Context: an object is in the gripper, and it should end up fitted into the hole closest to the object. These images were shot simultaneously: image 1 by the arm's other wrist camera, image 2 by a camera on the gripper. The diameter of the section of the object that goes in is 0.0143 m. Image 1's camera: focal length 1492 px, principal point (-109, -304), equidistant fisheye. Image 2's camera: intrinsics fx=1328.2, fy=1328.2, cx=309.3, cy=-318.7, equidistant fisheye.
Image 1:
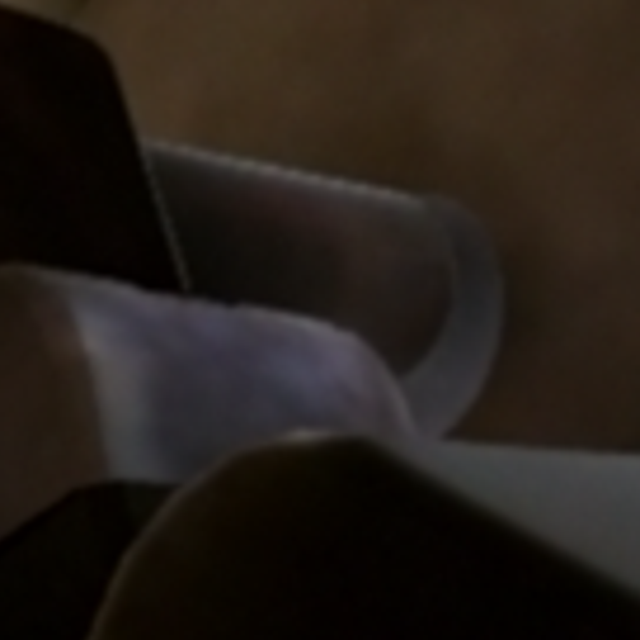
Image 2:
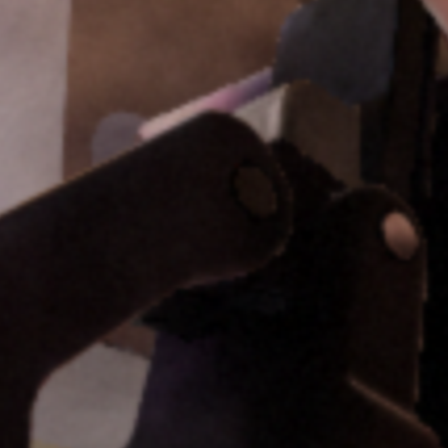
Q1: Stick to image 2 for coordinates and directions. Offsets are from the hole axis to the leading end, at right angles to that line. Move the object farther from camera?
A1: No

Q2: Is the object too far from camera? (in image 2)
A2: Yes

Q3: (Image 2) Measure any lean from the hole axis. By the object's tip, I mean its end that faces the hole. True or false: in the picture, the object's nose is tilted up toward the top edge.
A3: True

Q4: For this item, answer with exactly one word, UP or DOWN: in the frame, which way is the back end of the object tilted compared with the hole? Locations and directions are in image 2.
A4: DOWN

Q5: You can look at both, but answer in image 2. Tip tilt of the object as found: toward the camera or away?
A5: As found, the tip is tilted 6° away from the camera.

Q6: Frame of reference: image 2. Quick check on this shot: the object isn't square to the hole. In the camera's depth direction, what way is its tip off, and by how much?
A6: Away from the camera, 6°

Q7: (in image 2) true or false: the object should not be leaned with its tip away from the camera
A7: true
